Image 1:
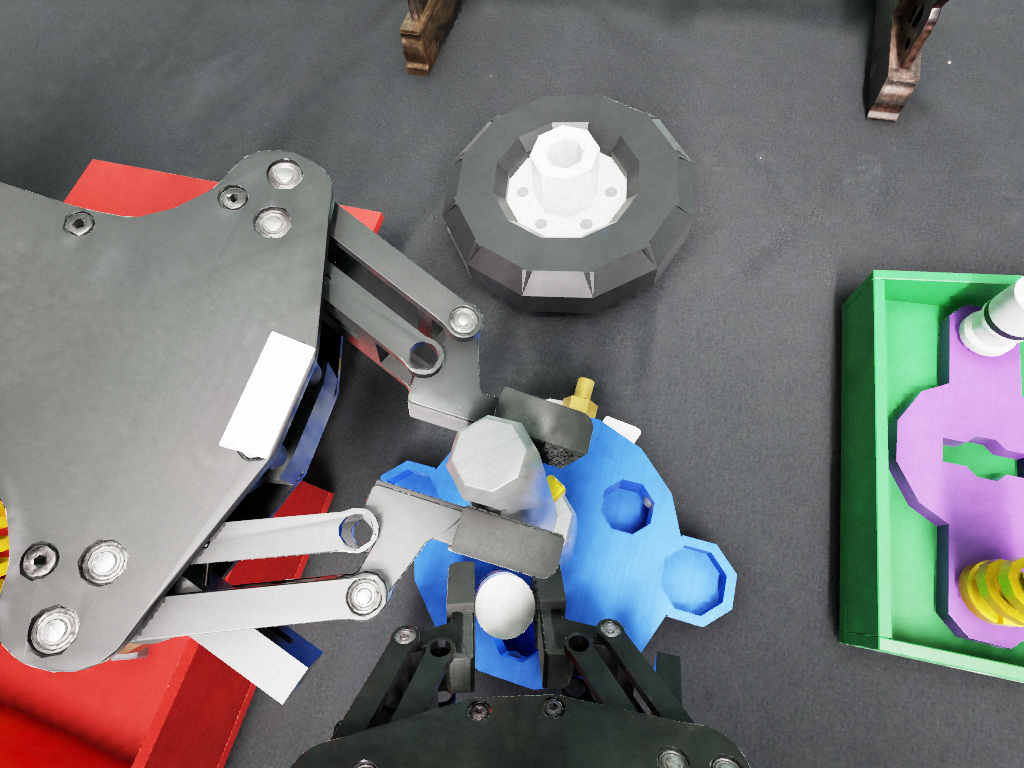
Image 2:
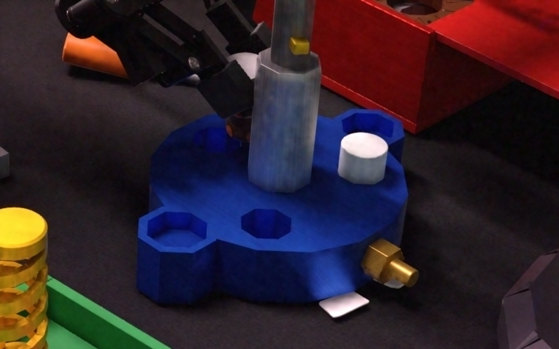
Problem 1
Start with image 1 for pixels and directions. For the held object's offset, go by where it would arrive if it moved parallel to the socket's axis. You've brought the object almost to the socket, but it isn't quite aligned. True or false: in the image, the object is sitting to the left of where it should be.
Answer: True
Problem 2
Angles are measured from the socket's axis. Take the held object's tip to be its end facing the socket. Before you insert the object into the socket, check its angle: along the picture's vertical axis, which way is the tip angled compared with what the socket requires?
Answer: Up
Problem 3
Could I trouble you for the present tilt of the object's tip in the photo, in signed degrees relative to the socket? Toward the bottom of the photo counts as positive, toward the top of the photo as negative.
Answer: -4°
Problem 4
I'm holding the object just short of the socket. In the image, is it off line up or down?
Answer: up
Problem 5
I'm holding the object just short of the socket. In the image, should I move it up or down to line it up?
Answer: down
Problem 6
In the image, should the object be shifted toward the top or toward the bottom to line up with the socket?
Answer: Toward the bottom
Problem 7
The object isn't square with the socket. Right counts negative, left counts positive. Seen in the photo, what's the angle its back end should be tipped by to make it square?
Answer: 10°
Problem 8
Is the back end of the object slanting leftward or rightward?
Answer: It slants rightward.
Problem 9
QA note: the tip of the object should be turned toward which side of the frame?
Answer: Right
